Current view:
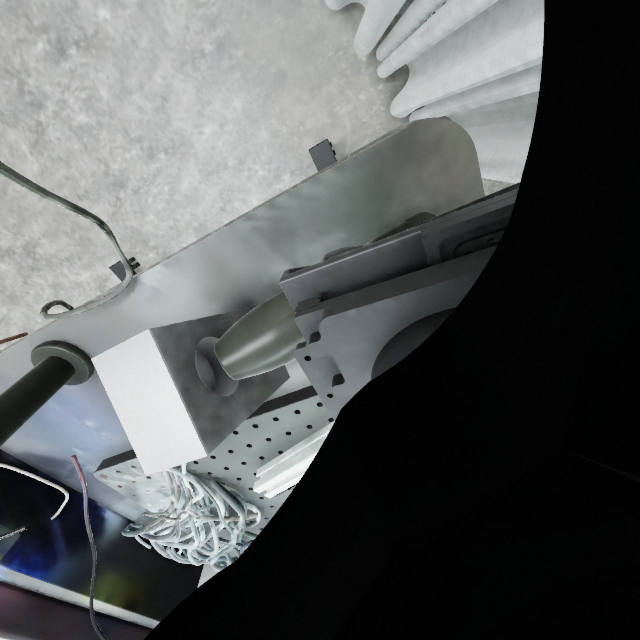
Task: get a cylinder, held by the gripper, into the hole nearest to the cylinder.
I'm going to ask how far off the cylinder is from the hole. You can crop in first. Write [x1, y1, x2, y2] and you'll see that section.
[180, 280, 360, 460]
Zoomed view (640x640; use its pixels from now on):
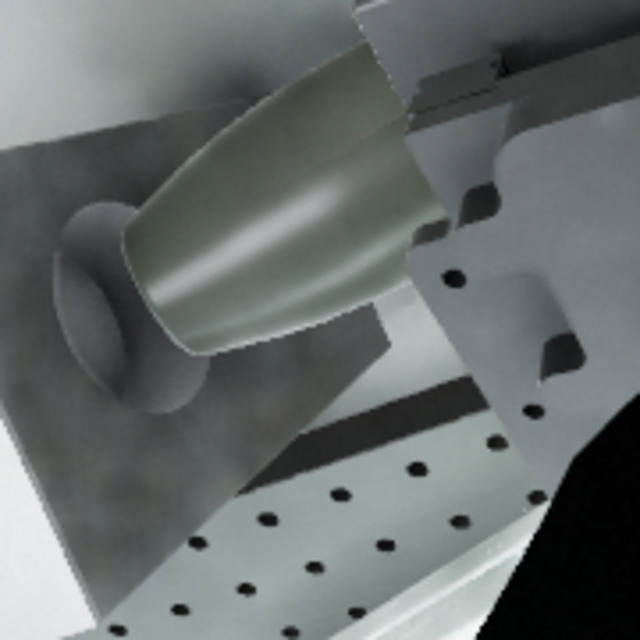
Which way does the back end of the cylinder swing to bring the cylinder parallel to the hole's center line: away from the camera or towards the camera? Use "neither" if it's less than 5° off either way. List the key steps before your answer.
If it were straight, the cylinder would be seen about 54° from end-on
It's seen about 76° from end-on
Its back end leans 76 - 54 = 22° away from the camera, so its leading end points towards the camera
=> towards
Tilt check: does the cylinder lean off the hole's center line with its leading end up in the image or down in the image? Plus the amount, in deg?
7° down
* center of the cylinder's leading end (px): [159, 293]
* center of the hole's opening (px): [138, 304]
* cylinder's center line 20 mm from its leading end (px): [267, 230]
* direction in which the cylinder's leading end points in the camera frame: [-0.86, 0.50, -0.10]
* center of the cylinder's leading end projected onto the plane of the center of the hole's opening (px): [136, 302]
